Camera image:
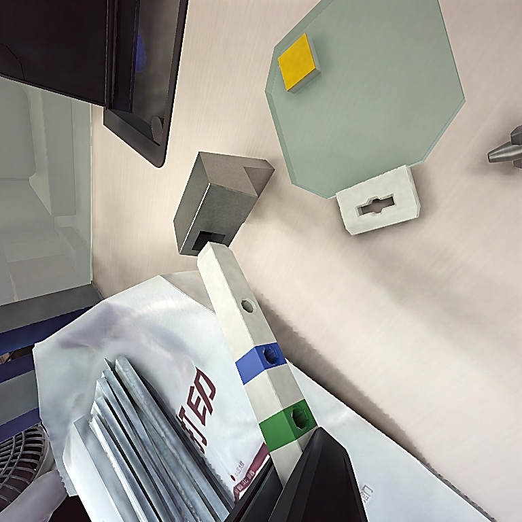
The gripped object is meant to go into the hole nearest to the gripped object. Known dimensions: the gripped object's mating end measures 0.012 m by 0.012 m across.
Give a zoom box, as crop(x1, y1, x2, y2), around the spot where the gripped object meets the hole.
crop(140, 180, 290, 330)
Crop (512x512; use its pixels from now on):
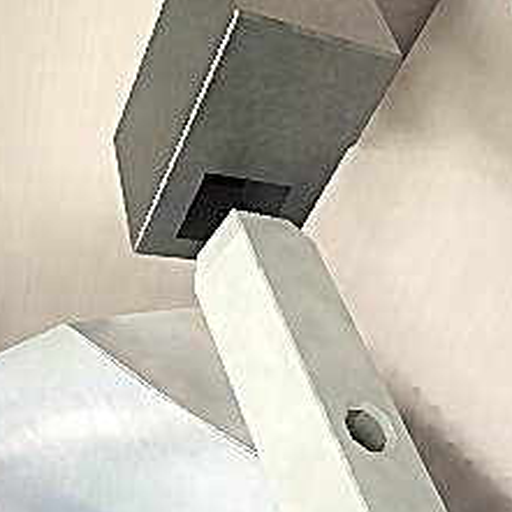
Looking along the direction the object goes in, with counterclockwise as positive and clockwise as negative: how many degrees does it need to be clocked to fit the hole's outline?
11°
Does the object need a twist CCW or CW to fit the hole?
It needs an 11° twist CCW.
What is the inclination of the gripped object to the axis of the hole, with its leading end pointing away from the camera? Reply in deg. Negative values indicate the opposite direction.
-4
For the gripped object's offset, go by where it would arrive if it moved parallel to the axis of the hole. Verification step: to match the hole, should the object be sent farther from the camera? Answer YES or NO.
YES
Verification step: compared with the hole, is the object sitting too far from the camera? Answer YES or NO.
NO
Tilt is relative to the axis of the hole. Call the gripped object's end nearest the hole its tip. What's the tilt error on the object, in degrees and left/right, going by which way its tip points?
7° left
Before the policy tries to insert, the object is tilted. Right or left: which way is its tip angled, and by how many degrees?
Left, 7 degrees
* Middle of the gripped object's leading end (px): [242, 237]
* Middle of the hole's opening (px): [234, 212]
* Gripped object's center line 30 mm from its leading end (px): [326, 426]
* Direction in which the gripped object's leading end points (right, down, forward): [-0.42, -0.76, 0.50]
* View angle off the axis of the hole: 47 degrees
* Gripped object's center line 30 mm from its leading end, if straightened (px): [295, 428]
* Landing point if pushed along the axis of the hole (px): [233, 202]
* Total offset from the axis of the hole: 2 mm
